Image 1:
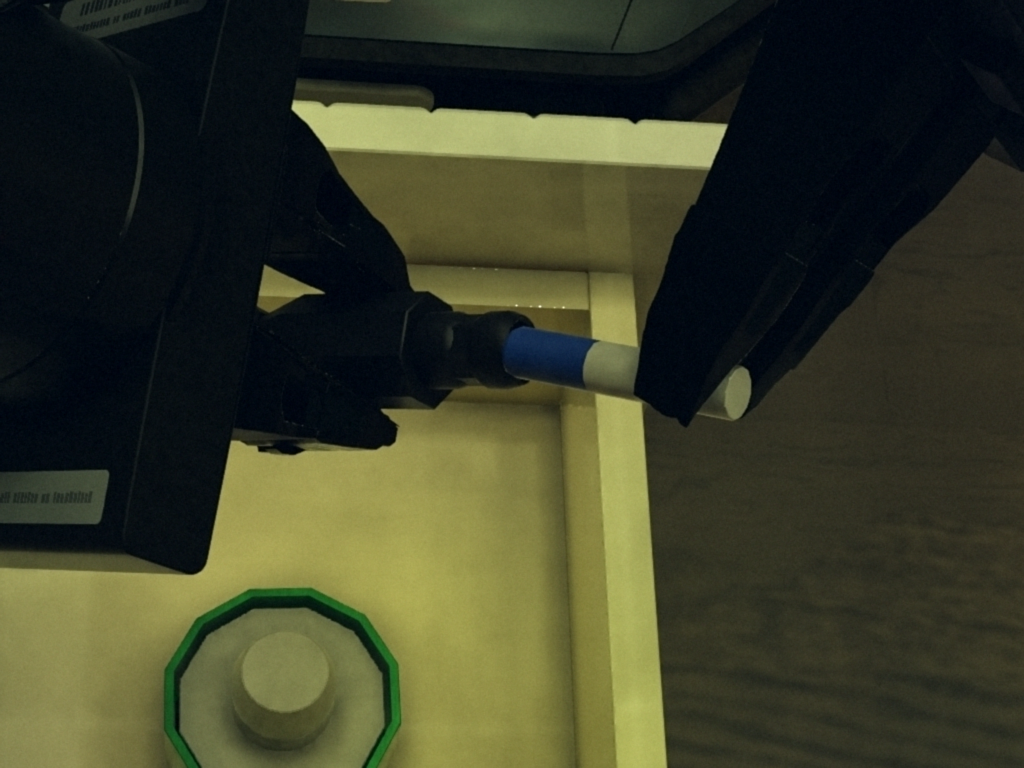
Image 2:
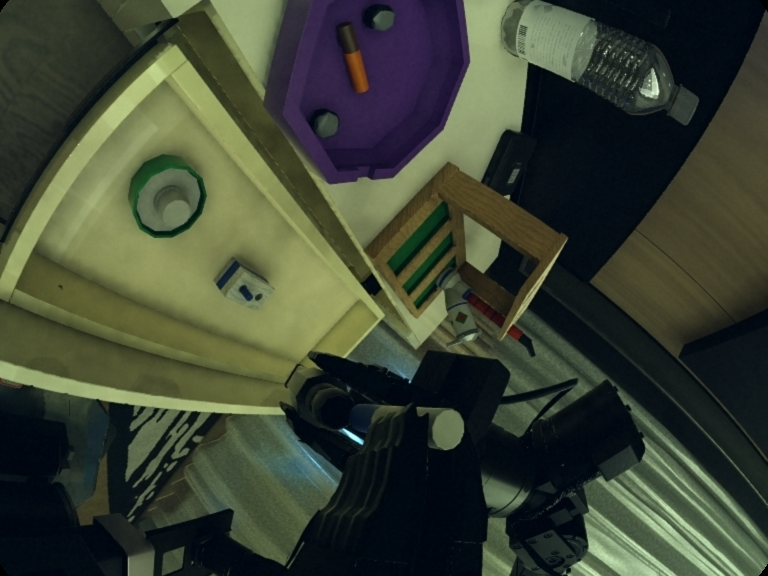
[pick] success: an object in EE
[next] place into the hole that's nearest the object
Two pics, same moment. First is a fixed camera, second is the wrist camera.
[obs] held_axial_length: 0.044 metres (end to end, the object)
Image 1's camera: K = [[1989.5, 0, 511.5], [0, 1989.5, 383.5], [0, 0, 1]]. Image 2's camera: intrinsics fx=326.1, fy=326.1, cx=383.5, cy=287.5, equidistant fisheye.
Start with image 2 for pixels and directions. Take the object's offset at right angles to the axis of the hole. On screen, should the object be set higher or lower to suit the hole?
higher

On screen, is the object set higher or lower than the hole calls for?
lower

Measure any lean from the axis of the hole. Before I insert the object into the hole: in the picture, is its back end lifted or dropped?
Lifted

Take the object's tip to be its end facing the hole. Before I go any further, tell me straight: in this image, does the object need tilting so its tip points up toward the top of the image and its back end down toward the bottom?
Yes

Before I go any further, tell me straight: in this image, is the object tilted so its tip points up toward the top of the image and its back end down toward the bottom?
No

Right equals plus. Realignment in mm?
-7 mm

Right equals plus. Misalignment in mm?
7 mm

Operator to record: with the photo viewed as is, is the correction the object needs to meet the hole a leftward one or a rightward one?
Leftward

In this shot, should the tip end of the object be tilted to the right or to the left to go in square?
It should be tilted to the right.

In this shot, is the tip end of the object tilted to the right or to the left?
It's tilted to the left.

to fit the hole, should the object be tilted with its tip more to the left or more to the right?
right
